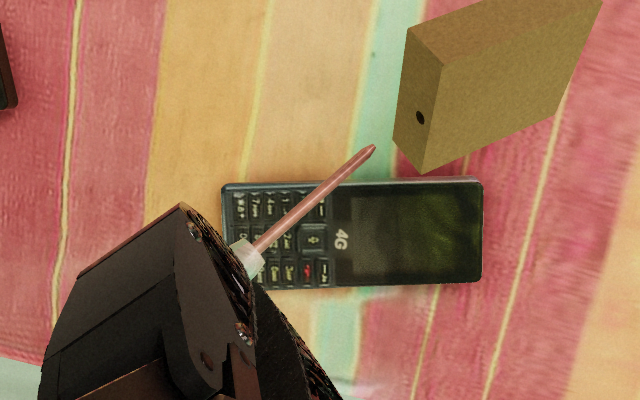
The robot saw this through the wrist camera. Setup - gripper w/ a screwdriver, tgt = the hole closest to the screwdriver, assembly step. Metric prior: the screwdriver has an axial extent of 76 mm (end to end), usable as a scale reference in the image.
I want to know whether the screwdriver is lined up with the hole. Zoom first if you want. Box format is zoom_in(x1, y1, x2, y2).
zoom_in(280, 80, 460, 260)
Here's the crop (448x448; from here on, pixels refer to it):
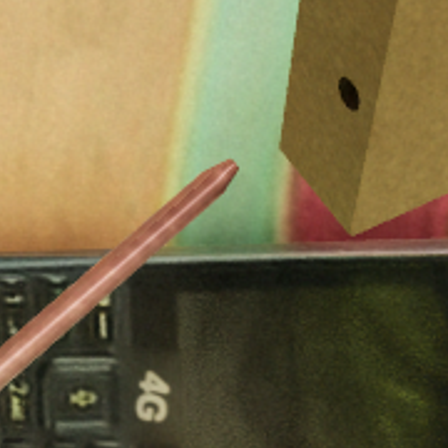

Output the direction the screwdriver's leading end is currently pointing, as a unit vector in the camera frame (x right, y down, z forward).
[0.72, -0.63, 0.28]

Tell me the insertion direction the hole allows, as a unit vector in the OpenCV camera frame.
[0.88, -0.39, 0.28]

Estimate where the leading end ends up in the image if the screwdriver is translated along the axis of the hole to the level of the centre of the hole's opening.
(364, 108)

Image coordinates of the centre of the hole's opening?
(349, 94)

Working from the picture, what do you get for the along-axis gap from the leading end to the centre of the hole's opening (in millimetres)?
20.5 mm

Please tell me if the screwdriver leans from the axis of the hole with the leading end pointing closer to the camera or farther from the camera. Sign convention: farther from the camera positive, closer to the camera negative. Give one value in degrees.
2

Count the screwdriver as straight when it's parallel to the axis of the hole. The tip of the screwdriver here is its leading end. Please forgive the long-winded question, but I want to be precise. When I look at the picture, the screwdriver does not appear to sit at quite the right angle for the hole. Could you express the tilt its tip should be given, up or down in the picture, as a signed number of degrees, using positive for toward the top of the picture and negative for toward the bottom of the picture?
-17°

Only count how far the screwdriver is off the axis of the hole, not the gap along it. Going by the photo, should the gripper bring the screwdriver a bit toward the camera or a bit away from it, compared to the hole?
A bit away from the camera, 2.4 mm.

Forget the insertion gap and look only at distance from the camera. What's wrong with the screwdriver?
Too close to the camera.

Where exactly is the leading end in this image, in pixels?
(233, 164)
